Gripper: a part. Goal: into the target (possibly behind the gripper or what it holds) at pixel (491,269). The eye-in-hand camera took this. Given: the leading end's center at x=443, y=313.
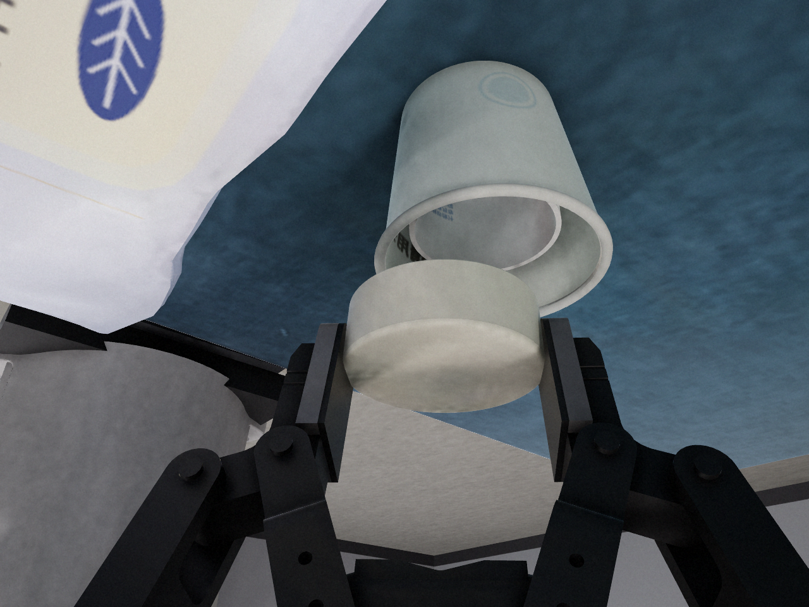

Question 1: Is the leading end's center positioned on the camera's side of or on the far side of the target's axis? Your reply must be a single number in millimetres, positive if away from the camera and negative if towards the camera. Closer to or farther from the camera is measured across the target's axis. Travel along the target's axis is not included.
-11.1

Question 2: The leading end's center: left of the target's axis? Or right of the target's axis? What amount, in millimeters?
14.9 mm left

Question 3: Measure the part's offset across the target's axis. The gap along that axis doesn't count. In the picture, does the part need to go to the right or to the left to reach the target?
It needs to go to the right.

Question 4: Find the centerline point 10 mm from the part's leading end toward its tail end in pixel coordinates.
x=443, y=344

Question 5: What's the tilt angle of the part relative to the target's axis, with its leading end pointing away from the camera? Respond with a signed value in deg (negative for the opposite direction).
1

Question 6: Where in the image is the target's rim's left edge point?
x=384, y=274

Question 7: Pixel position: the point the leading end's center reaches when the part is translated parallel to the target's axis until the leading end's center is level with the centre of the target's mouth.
x=441, y=250

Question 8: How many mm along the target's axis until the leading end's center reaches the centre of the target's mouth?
22.0 mm

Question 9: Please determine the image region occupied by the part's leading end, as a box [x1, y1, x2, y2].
[349, 258, 538, 356]

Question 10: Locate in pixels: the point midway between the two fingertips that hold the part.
x=443, y=353
